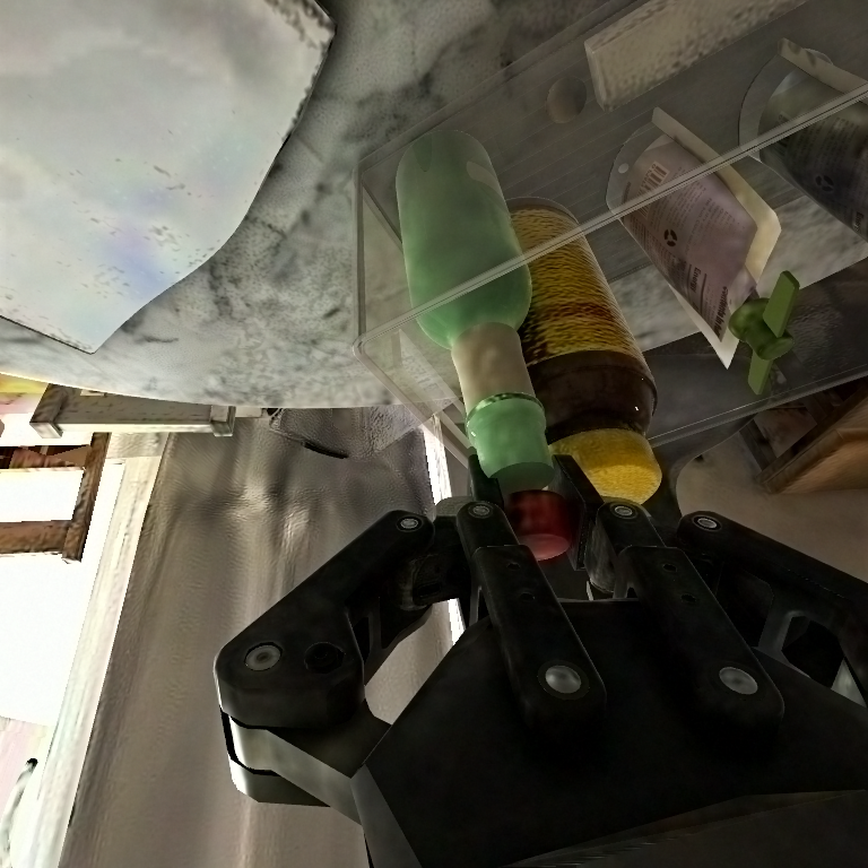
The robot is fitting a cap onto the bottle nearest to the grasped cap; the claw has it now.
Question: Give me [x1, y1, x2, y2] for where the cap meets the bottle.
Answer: [470, 420, 600, 550]
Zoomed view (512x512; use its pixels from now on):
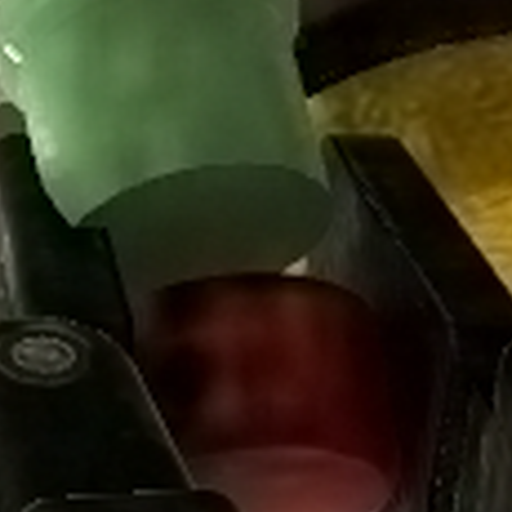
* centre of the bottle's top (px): (197, 239)
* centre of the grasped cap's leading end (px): (223, 343)
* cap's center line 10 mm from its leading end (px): (240, 462)
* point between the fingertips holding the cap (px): (182, 229)
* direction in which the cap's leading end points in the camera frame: [-0.03, -0.82, 0.58]
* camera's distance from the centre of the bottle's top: 15.5 cm

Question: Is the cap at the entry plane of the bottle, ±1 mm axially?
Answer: no
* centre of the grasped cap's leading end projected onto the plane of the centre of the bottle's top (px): (207, 279)

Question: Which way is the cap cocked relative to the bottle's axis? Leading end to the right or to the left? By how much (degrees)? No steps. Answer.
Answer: right, 5°

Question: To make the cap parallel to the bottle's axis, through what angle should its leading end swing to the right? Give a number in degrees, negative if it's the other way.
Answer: -5

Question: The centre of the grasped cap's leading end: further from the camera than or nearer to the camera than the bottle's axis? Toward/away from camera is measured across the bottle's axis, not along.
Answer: further

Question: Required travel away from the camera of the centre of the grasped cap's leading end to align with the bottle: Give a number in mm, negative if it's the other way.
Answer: -7
